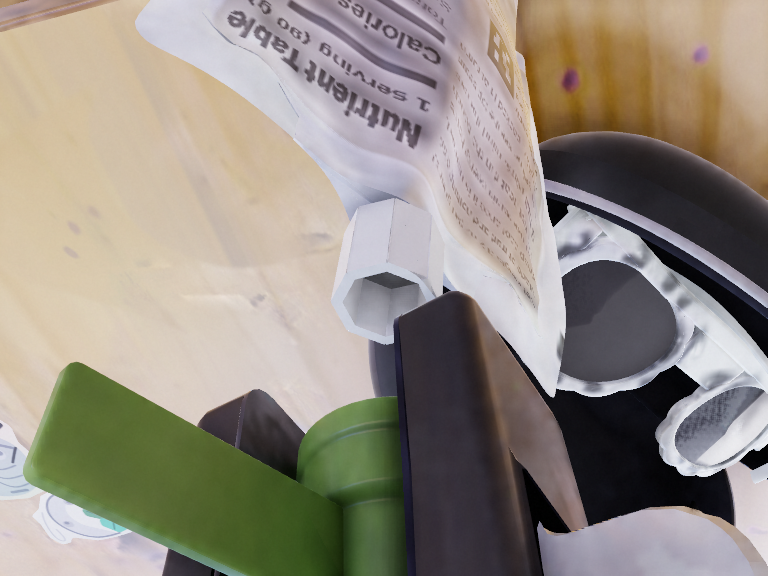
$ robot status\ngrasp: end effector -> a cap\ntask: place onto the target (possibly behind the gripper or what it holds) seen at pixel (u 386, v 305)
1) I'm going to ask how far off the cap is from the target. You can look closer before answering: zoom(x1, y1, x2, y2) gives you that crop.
zoom(220, 146, 650, 576)
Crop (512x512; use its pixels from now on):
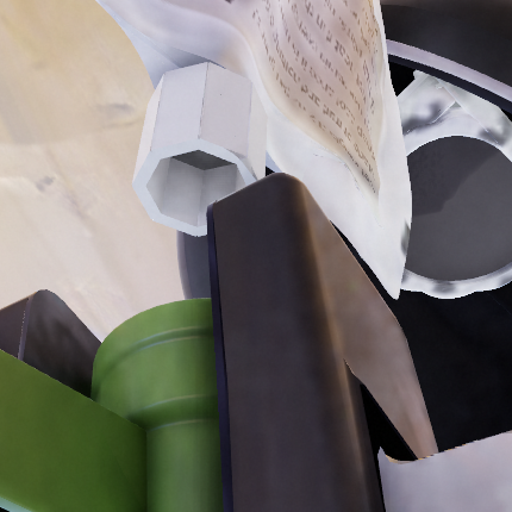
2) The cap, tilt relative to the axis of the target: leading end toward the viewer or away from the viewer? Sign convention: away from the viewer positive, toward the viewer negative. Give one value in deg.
-0.7
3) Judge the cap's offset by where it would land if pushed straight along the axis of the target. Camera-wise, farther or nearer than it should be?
Farther
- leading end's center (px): x=206, y=366
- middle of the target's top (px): x=197, y=189
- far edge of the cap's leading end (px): x=199, y=430
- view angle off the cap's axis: 53.5 degrees
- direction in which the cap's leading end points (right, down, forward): [0.00, -0.67, 0.74]
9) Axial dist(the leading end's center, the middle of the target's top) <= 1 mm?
no
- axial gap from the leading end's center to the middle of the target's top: 19.6 mm
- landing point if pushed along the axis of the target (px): x=220, y=201
